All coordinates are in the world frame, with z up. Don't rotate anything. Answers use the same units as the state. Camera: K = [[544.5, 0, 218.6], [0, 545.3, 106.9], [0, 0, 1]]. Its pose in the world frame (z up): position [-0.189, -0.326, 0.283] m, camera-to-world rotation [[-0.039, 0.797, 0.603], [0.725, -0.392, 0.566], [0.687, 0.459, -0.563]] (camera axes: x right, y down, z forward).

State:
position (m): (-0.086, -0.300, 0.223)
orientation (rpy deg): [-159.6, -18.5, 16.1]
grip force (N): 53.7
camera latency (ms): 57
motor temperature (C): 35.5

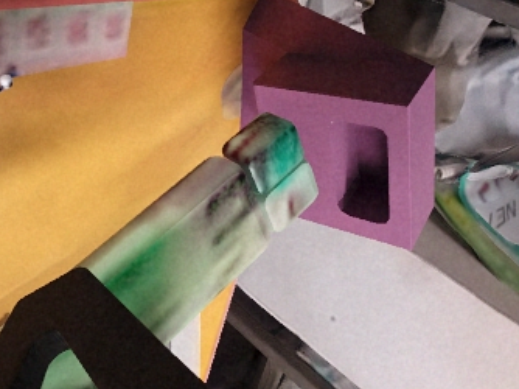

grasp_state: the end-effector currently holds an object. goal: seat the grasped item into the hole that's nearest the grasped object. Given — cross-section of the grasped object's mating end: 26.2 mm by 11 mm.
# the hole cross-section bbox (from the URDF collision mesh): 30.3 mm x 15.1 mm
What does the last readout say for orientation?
[-159.6, -18.5, 16.1]
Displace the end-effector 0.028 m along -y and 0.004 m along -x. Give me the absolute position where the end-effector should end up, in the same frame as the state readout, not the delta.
(-0.090, -0.328, 0.223)
